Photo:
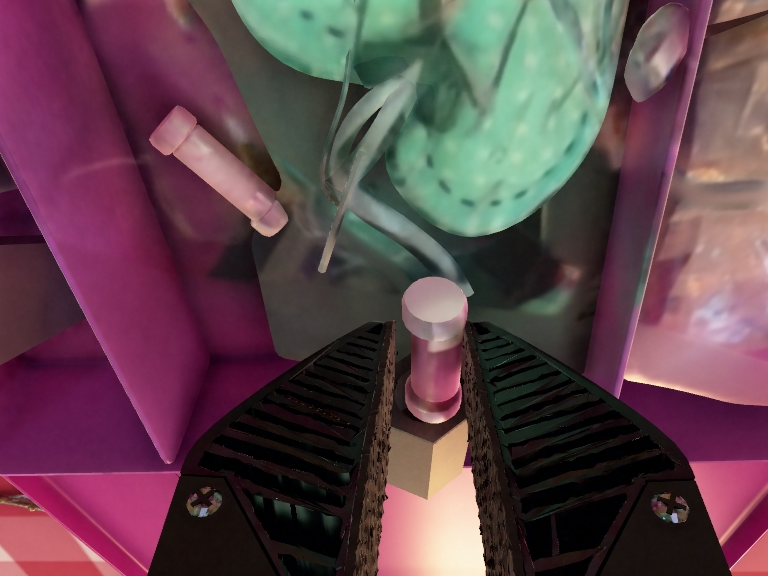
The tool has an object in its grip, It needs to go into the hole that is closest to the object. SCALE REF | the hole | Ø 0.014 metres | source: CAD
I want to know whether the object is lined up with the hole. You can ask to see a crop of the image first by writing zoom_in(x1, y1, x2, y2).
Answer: zoom_in(340, 260, 560, 480)
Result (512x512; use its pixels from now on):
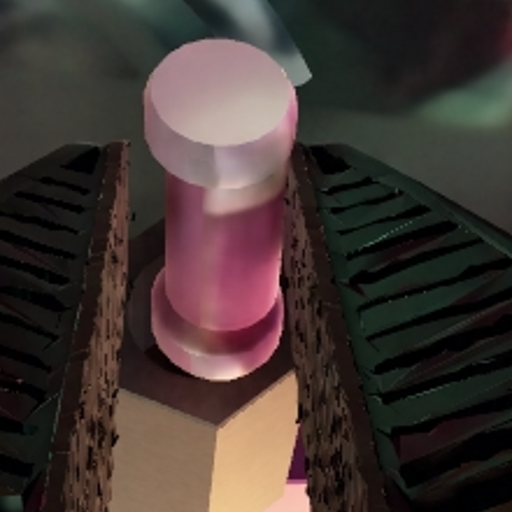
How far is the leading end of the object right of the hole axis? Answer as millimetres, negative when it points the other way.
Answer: 1.9
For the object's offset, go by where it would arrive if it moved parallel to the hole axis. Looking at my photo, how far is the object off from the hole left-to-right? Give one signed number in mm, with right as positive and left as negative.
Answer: +1.9 mm
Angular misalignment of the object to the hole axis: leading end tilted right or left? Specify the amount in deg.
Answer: 0°
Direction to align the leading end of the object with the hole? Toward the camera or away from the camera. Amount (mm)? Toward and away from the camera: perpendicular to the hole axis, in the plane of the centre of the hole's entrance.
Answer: 2.2 mm away
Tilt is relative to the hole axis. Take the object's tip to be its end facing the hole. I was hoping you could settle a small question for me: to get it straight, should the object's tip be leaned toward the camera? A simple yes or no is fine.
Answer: No
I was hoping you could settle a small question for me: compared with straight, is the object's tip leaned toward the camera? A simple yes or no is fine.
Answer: Yes
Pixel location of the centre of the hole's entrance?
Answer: [197, 311]
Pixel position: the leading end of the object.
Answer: [215, 327]
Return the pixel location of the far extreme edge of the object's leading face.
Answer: [220, 273]
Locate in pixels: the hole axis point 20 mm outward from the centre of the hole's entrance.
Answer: [204, 213]
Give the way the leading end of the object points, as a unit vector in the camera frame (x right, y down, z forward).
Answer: [0.00, 0.65, 0.76]
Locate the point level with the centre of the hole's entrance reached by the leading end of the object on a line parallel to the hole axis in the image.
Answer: [215, 333]
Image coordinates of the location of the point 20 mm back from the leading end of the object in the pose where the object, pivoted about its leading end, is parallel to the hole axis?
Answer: [225, 230]
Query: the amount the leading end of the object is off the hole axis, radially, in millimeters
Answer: 2.9
